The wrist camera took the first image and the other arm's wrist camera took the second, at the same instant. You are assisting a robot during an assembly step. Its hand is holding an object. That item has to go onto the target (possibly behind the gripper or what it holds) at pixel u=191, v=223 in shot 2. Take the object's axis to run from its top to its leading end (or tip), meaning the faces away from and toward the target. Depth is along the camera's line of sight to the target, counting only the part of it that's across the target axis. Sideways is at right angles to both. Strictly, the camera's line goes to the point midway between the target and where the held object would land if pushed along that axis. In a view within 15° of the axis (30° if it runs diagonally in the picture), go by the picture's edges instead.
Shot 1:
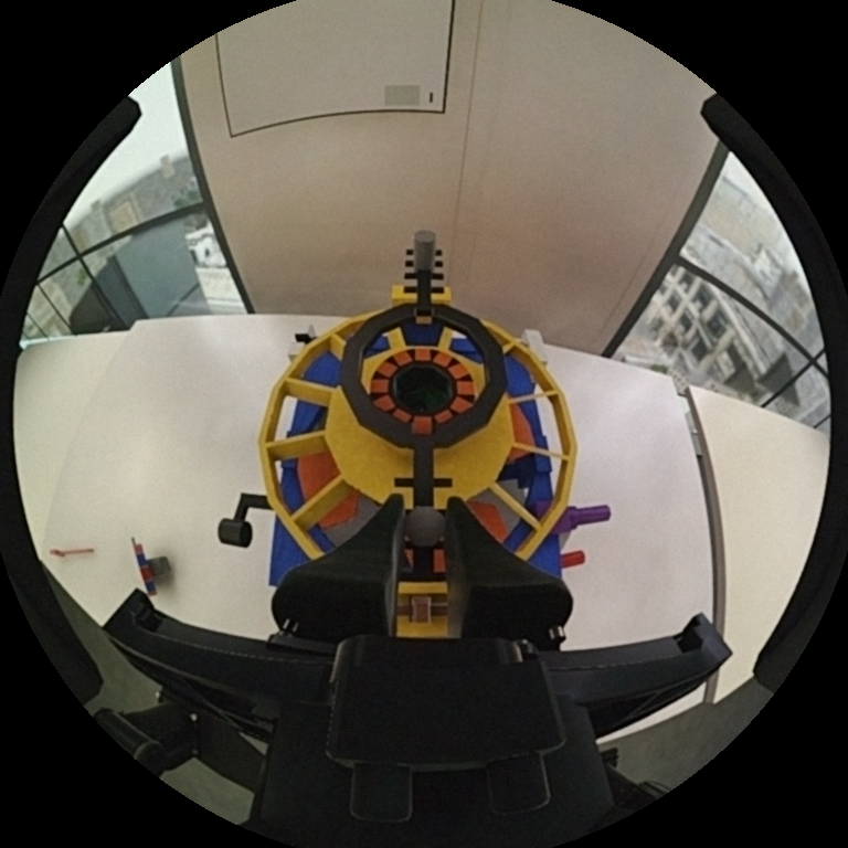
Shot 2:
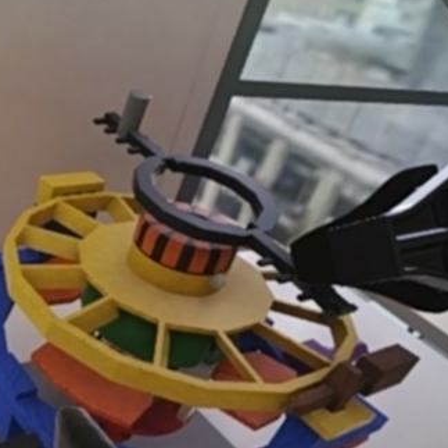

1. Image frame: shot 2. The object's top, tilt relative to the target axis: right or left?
Right
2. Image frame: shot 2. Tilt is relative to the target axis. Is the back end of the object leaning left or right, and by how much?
Right, 4°
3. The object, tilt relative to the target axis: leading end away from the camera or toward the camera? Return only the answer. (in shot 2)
Away
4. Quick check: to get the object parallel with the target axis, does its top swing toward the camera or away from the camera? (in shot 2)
Away
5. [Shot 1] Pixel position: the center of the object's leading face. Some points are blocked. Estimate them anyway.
(423, 370)
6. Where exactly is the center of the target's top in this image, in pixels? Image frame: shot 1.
(422, 386)
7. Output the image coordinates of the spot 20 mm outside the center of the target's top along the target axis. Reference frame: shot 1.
(424, 363)
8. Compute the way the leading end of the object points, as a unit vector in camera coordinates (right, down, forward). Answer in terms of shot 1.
[-0.02, 0.38, 0.93]
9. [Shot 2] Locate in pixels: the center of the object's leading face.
(200, 202)
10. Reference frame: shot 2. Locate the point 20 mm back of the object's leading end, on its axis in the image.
(215, 173)
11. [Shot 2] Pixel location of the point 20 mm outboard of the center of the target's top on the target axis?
(203, 194)
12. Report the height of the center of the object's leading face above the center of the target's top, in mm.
15.0 mm
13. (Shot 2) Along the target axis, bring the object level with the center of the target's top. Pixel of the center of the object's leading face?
(192, 224)
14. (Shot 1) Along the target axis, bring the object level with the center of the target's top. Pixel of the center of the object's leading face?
(422, 387)
